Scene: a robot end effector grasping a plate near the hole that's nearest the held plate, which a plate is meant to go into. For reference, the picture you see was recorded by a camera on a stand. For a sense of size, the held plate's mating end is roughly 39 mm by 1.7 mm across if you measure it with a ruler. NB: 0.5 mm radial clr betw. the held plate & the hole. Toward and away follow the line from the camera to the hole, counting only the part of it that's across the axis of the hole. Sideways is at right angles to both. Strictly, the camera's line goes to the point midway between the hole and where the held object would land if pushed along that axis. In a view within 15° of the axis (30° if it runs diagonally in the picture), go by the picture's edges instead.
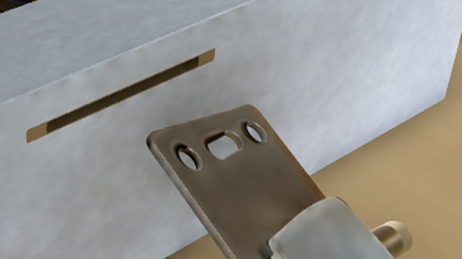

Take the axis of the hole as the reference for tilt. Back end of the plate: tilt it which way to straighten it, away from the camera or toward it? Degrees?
Toward the camera, 22°
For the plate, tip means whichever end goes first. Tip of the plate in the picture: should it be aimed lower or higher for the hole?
lower
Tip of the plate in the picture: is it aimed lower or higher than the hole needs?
higher
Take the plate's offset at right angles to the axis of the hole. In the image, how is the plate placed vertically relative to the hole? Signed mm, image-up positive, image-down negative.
+4.9 mm
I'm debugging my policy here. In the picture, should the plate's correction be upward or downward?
Downward
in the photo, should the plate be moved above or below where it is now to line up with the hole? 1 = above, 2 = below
2
